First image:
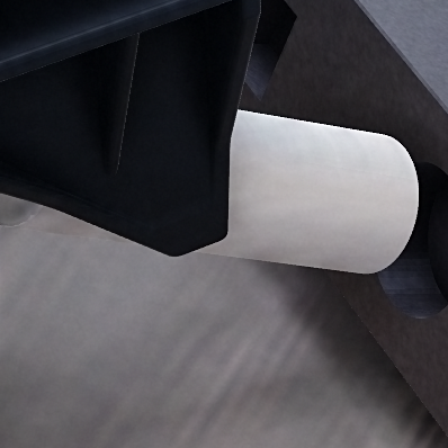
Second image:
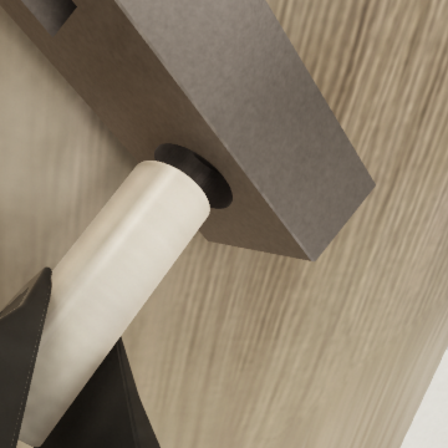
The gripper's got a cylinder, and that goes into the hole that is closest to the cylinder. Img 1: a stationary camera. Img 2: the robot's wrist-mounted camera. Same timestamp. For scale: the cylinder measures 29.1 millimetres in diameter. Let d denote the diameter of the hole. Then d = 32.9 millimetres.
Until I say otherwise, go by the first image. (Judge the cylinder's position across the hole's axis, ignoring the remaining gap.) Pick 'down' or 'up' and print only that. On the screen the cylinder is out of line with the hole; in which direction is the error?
up
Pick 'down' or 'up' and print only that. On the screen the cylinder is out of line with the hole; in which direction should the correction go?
down
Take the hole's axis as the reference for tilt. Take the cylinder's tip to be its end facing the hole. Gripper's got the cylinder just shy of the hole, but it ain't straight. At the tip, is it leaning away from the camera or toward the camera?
Away
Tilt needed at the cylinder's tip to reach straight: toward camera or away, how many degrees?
Toward, 3.9°
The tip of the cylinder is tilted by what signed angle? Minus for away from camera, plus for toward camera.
-3.9°
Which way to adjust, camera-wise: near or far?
Near.
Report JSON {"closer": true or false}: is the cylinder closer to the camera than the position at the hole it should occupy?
{"closer": false}
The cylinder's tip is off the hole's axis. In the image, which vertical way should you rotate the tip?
Up
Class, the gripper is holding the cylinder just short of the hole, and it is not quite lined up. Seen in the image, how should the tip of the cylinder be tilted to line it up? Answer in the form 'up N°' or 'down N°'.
up 6.3°
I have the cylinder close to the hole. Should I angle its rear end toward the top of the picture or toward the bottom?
Bottom
